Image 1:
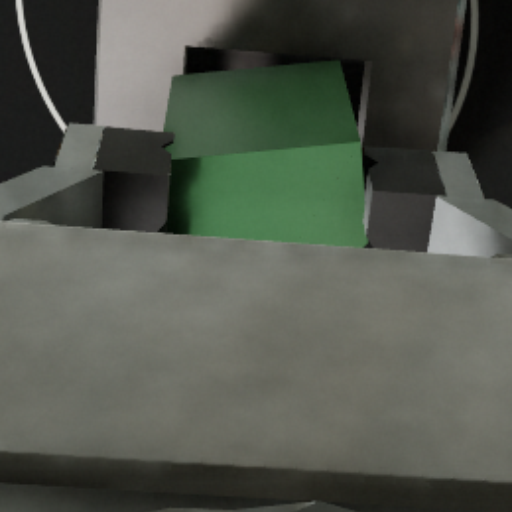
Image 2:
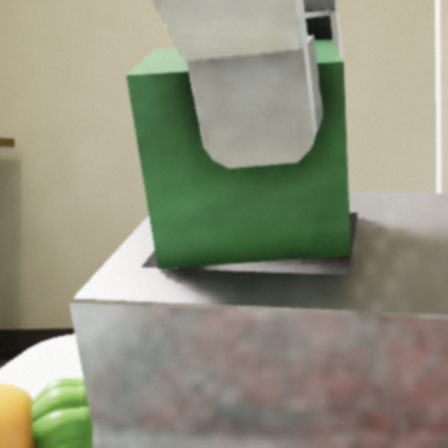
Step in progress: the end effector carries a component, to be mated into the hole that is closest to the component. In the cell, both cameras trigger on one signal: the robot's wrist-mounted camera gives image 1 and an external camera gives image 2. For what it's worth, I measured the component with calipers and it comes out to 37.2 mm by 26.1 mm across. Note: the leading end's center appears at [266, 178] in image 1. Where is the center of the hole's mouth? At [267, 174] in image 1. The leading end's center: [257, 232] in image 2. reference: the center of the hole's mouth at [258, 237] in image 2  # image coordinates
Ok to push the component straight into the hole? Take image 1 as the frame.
No. Twist the component 10° clockwise, as seen from its back end. Then push it straight in.
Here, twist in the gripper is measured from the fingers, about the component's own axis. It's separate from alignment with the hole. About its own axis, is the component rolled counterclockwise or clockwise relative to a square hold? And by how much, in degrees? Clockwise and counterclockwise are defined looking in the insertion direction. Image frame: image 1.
Counterclockwise, 10°
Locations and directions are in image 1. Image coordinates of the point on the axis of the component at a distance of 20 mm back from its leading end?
[269, 228]
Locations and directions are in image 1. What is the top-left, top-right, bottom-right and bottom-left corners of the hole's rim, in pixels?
[184, 45], [372, 61], [344, 294], [169, 281]
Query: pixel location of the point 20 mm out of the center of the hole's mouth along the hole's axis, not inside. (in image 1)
[268, 221]
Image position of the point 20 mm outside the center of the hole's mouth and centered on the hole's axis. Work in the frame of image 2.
[252, 147]
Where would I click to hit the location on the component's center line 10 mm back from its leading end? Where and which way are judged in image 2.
[252, 189]
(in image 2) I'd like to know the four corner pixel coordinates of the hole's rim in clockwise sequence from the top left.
[187, 208], [358, 212], [348, 275], [140, 267]
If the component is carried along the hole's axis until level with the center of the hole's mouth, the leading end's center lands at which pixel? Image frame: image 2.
[257, 237]
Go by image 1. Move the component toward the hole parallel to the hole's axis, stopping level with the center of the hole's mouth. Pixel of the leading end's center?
[266, 176]
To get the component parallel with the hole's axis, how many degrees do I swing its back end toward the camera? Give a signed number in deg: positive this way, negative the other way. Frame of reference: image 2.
-1
